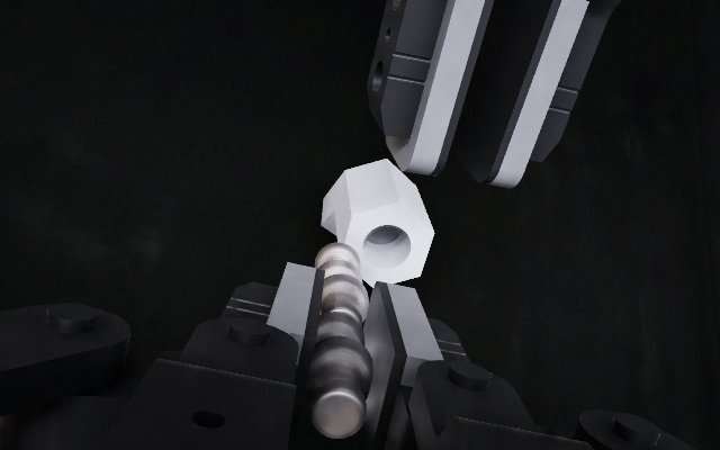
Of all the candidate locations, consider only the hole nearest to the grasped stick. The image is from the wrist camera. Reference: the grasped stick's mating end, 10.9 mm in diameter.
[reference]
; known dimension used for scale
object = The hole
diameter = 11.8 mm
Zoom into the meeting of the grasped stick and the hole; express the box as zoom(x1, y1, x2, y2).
zoom(210, 180, 480, 450)
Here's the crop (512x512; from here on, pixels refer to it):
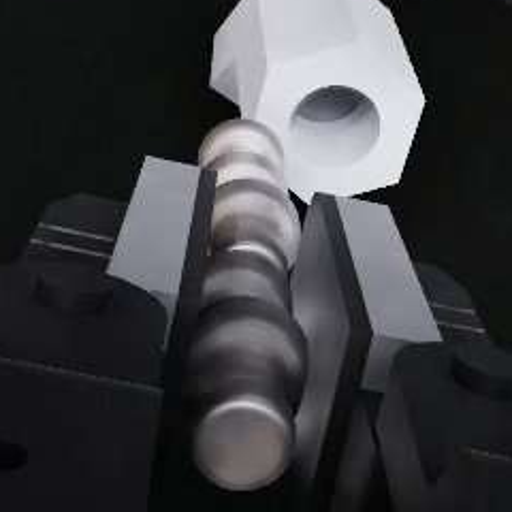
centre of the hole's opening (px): [334, 127]
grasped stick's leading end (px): [241, 159]
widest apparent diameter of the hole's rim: 92 px
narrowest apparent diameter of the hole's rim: 82 px
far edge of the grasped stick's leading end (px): [248, 200]
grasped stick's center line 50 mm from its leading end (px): [240, 301]
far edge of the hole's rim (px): [340, 167]
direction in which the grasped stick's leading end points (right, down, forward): [-0.03, -0.20, 0.98]
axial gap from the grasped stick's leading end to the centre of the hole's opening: 3 mm
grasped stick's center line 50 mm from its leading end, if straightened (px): [261, 401]
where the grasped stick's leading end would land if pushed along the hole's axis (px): [240, 149]

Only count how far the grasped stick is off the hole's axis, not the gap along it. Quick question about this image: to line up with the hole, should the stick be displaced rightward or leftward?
It should be displaced rightward.

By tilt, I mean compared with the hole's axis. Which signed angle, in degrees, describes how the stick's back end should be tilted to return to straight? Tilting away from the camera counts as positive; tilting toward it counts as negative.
+12°

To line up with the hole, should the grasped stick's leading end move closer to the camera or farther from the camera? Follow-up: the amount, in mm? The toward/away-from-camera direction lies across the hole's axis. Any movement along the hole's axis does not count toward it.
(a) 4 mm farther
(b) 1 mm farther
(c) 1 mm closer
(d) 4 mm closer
c

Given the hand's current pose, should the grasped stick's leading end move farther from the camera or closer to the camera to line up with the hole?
closer
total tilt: 12°
